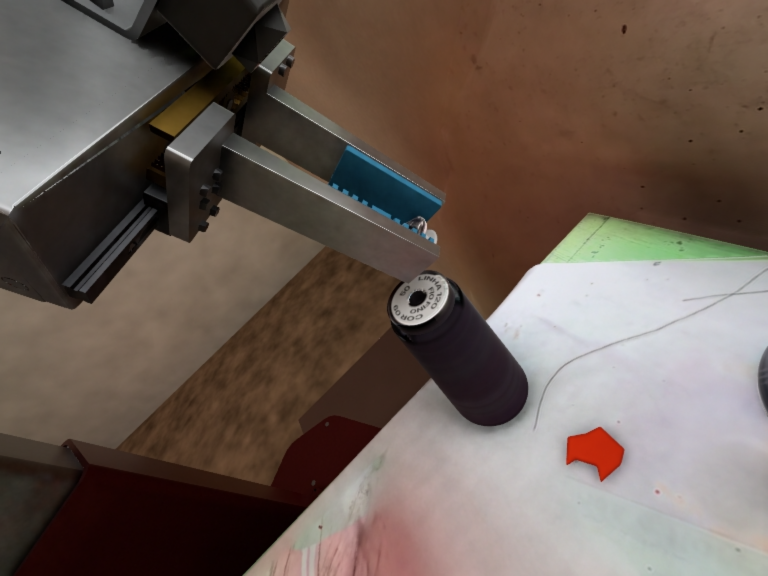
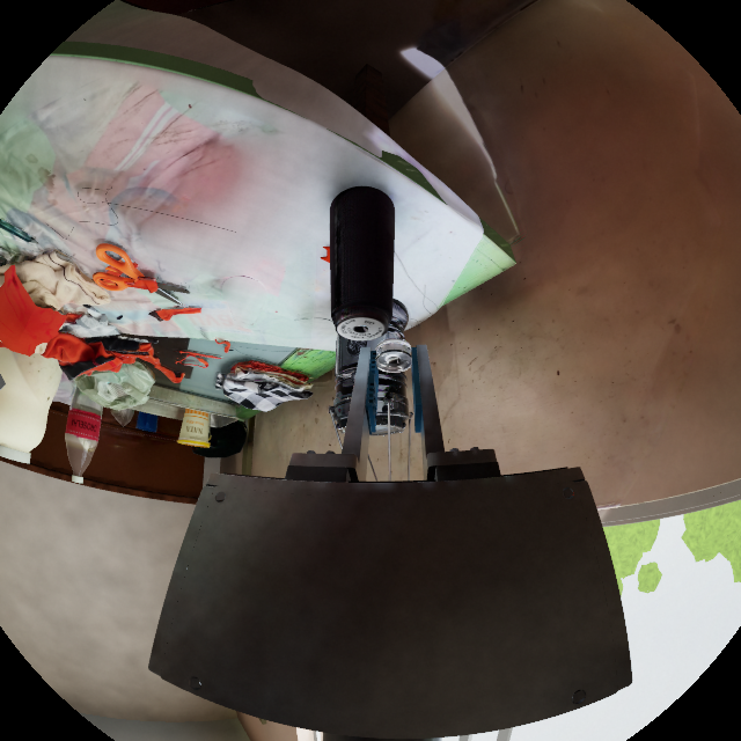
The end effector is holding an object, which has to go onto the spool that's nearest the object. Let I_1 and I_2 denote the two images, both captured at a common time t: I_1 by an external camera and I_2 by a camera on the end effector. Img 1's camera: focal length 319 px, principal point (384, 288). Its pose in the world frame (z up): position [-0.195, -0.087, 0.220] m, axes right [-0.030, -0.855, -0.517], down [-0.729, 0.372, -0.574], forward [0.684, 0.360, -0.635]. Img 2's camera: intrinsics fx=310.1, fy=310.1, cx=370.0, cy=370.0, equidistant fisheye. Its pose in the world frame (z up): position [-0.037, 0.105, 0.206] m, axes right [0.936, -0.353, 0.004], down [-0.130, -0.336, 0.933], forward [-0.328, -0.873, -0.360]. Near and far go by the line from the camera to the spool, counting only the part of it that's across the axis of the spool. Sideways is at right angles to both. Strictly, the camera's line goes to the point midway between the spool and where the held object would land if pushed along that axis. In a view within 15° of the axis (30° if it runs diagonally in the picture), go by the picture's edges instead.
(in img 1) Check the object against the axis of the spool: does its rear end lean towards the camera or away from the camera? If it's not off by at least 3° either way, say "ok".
away

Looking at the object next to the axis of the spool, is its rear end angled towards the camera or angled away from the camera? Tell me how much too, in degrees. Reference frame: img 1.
away, 7°

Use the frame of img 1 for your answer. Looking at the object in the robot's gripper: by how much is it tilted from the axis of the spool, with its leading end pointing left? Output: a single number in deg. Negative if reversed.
-10

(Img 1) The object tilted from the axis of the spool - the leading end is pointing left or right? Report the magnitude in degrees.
right, 10°

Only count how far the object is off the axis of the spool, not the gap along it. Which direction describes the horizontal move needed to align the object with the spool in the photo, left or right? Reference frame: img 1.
Left

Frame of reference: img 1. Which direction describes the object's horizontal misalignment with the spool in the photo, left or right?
Right

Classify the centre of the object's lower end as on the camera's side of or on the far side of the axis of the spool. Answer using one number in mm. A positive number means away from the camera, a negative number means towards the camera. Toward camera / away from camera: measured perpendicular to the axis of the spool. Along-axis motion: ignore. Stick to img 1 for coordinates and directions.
13

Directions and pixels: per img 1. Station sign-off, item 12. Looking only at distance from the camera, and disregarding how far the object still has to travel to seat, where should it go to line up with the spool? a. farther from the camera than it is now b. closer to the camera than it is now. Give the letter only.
b
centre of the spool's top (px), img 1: (416, 297)
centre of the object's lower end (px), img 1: (418, 249)
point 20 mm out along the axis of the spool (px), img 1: (395, 270)
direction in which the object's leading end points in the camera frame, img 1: [0.68, 0.53, 0.51]
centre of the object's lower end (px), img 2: (393, 349)
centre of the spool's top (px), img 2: (361, 329)
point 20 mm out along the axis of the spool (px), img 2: (361, 360)
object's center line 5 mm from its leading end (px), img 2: (393, 355)
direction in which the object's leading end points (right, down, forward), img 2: [0.02, -0.84, 0.54]
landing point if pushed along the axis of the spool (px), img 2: (392, 331)
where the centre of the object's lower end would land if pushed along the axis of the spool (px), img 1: (429, 265)
